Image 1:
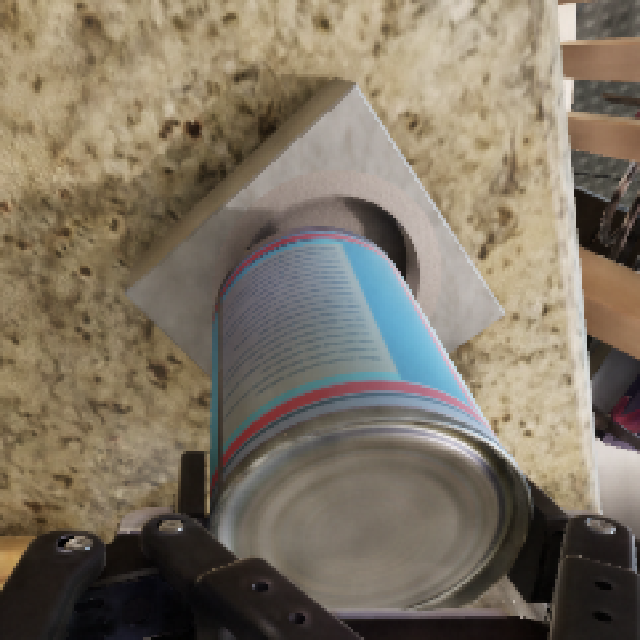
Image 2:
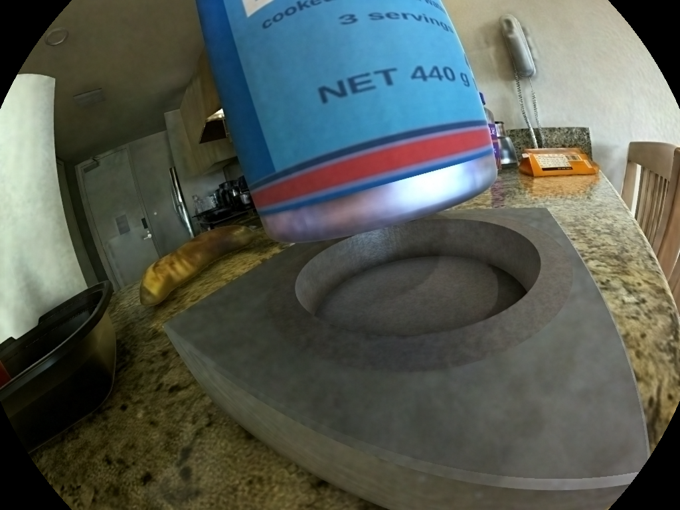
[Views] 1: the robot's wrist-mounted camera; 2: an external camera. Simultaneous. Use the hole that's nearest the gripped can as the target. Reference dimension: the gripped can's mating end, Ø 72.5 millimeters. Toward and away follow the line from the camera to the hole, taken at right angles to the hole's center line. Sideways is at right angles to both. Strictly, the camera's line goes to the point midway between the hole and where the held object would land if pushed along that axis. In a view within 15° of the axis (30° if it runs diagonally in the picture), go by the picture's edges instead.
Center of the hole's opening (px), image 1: (327, 291)
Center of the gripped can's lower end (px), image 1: (308, 318)
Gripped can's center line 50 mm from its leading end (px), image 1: (327, 392)
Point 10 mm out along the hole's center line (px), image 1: (331, 301)
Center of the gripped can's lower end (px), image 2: (380, 197)
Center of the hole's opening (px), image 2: (415, 253)
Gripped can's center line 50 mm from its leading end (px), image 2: (332, 51)
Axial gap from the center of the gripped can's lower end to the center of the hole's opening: 17.4 mm
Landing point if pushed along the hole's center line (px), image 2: (389, 249)
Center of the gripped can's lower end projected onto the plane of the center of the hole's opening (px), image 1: (302, 301)

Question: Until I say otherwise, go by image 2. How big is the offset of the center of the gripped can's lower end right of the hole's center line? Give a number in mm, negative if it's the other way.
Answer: -7.9

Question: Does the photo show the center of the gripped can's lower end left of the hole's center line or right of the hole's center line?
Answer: Left

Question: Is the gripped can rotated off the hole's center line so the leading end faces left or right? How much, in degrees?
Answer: Right, 4°

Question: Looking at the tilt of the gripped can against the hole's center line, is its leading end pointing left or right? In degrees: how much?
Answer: Right, 4°

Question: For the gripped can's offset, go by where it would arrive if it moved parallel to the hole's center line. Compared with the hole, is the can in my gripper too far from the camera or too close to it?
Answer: It's too far from the camera.

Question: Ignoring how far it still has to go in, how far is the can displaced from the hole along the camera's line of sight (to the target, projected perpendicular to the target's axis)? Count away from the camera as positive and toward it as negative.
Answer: +7.1 mm

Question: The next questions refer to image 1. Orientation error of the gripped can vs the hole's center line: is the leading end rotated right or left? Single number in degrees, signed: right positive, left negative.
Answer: +3

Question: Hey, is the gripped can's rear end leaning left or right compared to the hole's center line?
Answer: Left
